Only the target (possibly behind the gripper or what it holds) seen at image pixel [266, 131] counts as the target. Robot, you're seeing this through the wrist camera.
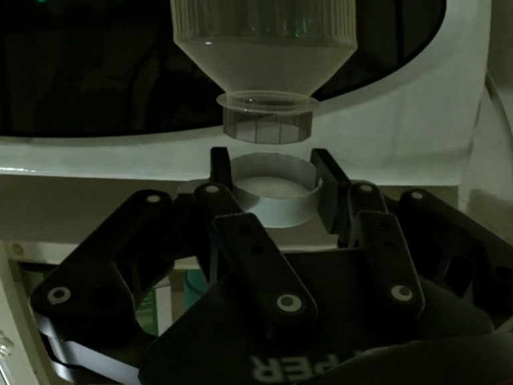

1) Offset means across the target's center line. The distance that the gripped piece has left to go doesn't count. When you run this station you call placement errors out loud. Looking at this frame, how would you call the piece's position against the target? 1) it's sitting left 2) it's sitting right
2
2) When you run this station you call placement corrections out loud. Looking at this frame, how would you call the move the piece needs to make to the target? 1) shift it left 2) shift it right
1
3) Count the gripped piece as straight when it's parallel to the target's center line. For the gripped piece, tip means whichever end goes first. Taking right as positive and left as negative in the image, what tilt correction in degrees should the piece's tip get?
-2°
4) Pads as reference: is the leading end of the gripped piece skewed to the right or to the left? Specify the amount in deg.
right, 1°
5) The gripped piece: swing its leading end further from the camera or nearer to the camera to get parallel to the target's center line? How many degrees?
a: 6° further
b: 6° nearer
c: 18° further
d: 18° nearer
a
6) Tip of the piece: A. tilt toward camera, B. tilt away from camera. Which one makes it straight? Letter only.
B
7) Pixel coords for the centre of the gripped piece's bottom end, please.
(274, 172)
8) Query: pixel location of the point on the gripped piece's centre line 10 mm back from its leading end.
(271, 193)
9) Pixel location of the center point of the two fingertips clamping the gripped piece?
(267, 167)
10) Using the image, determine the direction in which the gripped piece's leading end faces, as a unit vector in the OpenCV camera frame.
[0.01, -0.89, -0.45]
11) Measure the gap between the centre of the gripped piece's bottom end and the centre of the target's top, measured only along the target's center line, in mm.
17.2 mm
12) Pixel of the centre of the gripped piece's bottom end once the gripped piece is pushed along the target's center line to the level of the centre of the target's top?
(276, 131)
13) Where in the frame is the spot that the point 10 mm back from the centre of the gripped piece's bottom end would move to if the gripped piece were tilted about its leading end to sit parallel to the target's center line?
(272, 194)
